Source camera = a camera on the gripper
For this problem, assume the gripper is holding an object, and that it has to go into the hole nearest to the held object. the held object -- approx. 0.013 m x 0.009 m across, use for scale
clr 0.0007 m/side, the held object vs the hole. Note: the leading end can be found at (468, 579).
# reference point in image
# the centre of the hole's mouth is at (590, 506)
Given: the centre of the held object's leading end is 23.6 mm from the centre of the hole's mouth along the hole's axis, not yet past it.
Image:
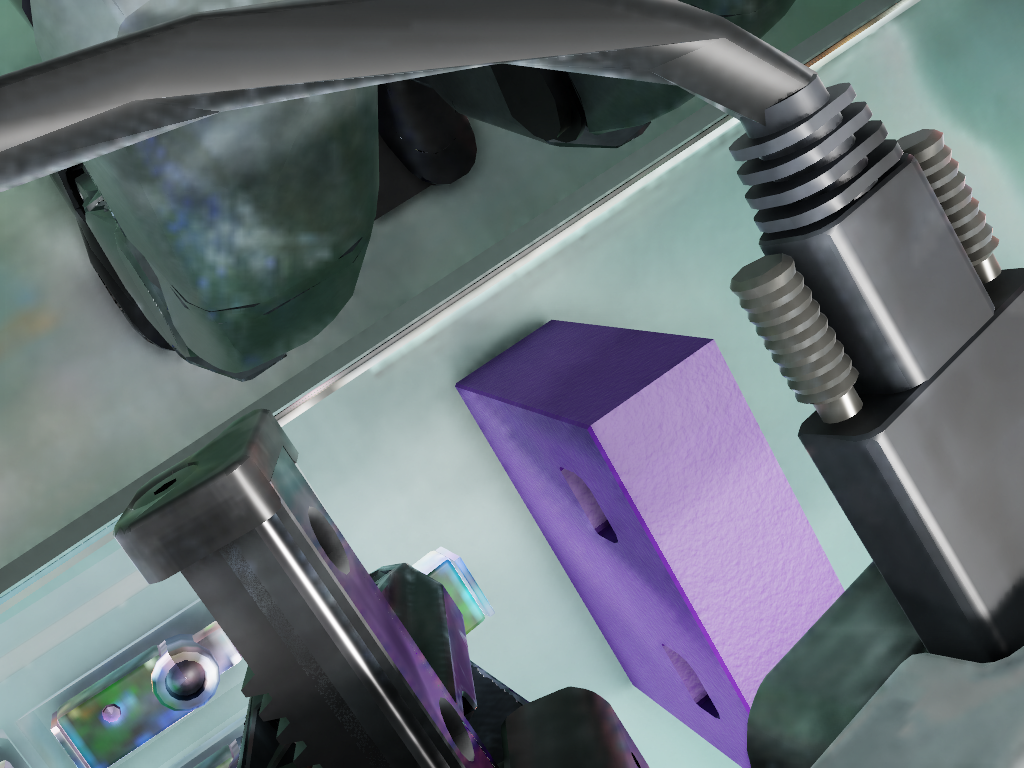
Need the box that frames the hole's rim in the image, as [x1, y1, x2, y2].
[559, 467, 618, 543]
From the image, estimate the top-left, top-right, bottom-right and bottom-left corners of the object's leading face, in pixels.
(439, 543), (459, 554), (497, 614), (476, 602)
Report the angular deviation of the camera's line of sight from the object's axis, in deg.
79°
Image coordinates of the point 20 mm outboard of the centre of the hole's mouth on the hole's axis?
(492, 576)
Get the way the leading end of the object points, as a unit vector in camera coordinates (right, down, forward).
[0.76, -0.56, 0.32]
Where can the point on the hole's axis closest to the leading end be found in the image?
(474, 589)
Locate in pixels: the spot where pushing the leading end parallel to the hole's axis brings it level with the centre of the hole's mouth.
(584, 495)
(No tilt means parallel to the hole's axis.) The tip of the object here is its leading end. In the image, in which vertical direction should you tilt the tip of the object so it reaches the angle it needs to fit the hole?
Down
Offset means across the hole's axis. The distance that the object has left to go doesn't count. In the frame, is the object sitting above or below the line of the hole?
Above
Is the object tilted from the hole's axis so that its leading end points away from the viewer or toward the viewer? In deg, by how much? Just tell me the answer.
away, 4°
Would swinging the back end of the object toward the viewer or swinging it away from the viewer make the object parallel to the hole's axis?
away
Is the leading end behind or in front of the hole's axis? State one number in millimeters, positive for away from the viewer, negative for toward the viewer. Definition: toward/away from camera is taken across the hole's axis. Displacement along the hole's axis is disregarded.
-0.8
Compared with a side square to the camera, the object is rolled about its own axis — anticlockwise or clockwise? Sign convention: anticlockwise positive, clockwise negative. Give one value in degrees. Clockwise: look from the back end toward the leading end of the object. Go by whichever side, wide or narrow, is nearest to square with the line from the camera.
-25
